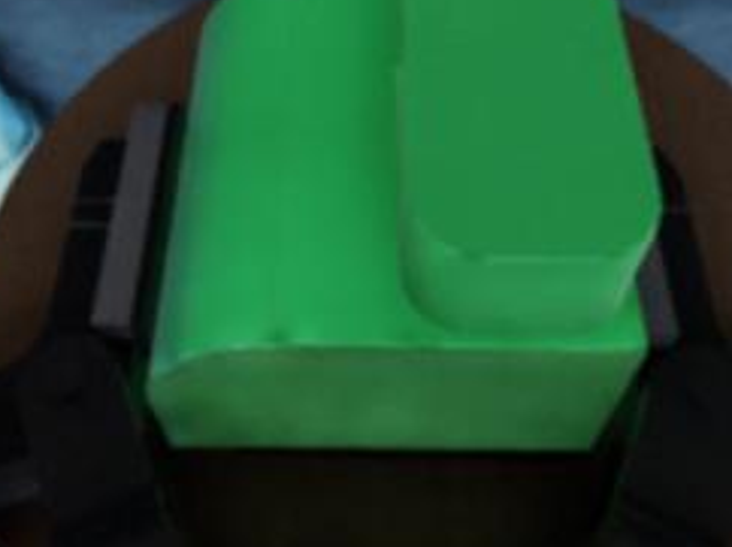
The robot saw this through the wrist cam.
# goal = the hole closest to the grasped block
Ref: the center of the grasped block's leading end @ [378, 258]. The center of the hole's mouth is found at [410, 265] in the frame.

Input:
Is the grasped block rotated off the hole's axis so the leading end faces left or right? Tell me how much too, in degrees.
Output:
0.2° left
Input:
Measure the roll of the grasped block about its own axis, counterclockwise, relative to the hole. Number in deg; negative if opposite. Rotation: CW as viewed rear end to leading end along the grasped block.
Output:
+0.8
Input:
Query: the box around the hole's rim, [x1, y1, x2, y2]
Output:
[203, 113, 625, 463]
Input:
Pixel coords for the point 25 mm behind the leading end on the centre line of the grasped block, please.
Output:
[379, 178]
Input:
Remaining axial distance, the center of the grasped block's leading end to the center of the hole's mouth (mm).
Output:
2.1 mm
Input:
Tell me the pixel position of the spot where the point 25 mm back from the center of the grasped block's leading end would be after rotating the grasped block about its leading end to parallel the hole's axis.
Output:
[378, 179]
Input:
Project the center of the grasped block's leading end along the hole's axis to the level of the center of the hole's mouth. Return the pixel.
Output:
[378, 264]
